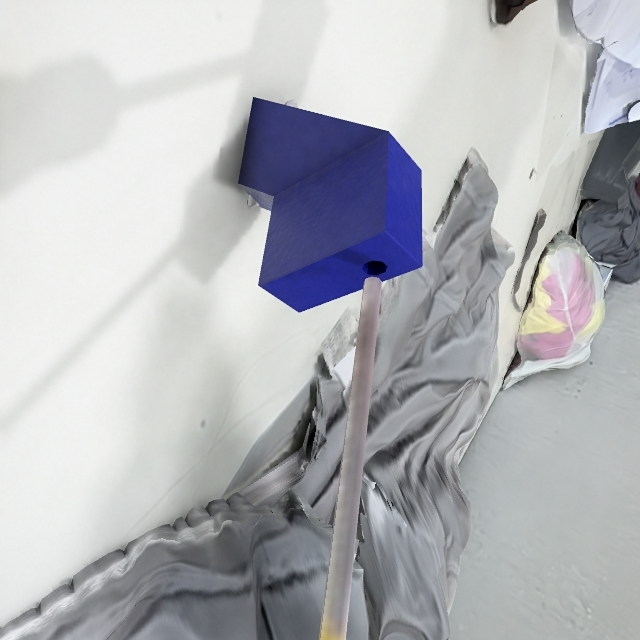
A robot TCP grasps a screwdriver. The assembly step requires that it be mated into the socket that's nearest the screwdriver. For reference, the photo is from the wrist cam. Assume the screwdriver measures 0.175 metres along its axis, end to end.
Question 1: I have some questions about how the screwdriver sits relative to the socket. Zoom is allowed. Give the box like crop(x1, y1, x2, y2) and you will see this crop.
crop(300, 210, 490, 400)
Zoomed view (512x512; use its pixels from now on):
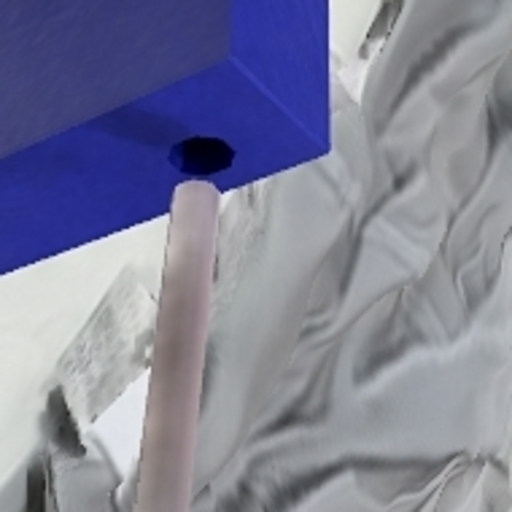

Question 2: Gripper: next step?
Swing the screwdriver's back end 4° right and 5° away from the camera, pivoting on its leading end. Move the screwdriver 2 mm away from the camera. Then slide it straight in.

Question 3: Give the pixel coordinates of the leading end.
(196, 195)

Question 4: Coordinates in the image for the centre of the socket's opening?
(201, 156)

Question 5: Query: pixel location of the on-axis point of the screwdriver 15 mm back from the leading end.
(179, 322)

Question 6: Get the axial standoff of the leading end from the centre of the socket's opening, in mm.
6

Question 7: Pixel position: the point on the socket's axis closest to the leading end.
(199, 208)

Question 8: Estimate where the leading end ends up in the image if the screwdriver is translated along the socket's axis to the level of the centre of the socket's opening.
(199, 142)
